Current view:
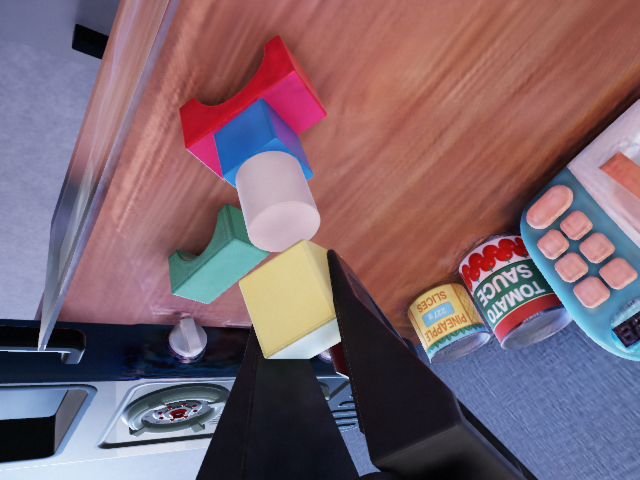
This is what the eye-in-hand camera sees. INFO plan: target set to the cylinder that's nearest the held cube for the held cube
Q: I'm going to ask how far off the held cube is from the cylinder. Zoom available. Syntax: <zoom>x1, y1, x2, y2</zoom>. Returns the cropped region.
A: <zoom>190, 160, 390, 360</zoom>
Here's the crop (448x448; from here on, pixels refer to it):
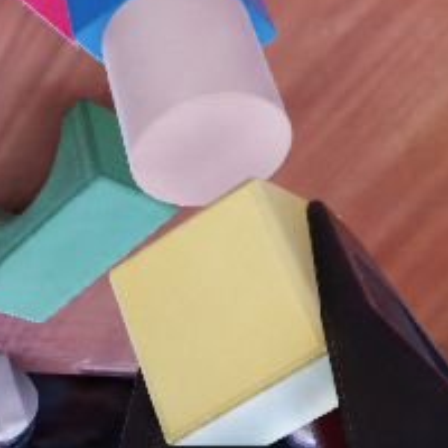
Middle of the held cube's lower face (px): x=229, y=240
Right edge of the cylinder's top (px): x=292, y=129
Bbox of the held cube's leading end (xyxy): [102, 171, 342, 297]
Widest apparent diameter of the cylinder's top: 166 px
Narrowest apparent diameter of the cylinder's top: 104 px
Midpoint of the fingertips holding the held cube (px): x=262, y=269
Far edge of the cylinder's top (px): x=227, y=201
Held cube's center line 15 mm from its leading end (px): x=264, y=323
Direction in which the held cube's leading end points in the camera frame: [-0.39, -0.82, 0.42]
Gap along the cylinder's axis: 2.0 cm
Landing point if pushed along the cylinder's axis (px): x=201, y=150
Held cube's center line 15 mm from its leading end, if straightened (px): x=253, y=319
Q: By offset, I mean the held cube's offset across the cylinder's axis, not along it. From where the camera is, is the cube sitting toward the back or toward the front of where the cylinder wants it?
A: front
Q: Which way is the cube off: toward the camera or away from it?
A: Toward the camera, 2 mm.
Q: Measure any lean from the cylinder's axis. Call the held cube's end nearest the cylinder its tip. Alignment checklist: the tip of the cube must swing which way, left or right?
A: right
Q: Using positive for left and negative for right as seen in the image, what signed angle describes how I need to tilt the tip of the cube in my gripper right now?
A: -5°
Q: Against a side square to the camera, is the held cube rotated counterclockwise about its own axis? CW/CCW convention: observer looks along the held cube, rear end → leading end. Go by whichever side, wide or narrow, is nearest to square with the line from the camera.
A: Yes
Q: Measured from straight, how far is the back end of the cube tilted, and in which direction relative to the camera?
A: 11°, away from the camera
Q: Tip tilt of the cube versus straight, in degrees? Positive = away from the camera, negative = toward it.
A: -11°
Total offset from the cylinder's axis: 0.3 cm
